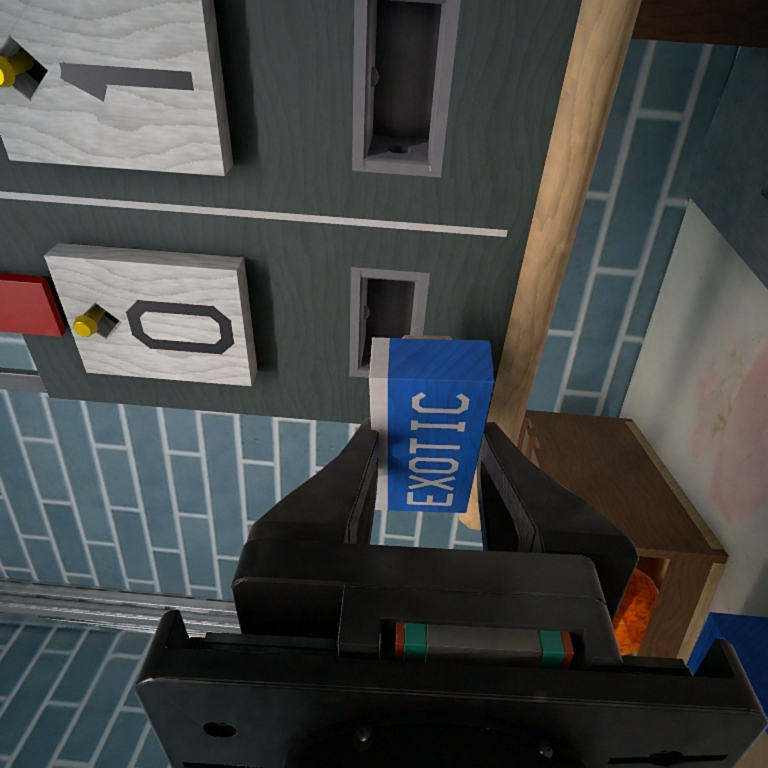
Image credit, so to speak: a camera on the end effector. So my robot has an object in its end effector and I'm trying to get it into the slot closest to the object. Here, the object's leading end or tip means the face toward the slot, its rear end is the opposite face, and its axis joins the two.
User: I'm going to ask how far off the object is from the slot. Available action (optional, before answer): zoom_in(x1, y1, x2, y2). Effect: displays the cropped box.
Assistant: zoom_in(230, 210, 540, 520)
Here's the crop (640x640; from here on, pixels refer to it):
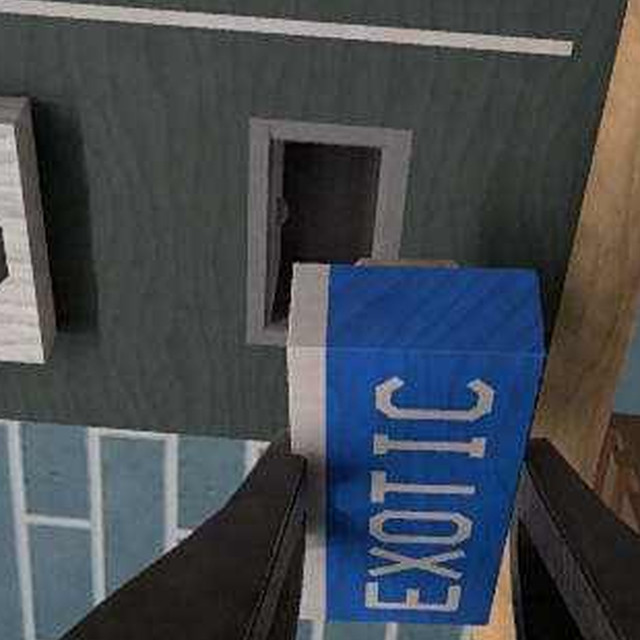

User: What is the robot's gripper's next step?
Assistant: Tilt the object's rear end 9° toward the camera, pivoting on its leading end. Roll it 3° clockwise, as seen from its rear end. Move the object 15.1 mm left and 4.7 mm toward the camera. Then slide it straight in.

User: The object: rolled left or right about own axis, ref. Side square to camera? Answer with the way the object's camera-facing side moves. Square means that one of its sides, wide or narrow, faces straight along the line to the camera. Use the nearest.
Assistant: Right

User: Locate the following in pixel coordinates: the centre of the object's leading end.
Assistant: (402,334)

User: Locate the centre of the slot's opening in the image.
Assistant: (323,244)

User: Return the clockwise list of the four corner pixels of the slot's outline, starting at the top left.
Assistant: (271,139), (387,148), (369,337), (266,328)

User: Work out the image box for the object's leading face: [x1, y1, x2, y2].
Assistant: [353, 254, 458, 404]

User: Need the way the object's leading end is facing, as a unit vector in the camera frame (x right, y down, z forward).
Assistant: [0.04, -0.76, 0.65]

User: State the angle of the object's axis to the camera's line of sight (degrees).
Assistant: 48°

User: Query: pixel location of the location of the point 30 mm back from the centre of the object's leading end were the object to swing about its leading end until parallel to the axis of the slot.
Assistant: (399,455)

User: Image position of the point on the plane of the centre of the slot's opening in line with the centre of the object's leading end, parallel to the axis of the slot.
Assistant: (403,270)
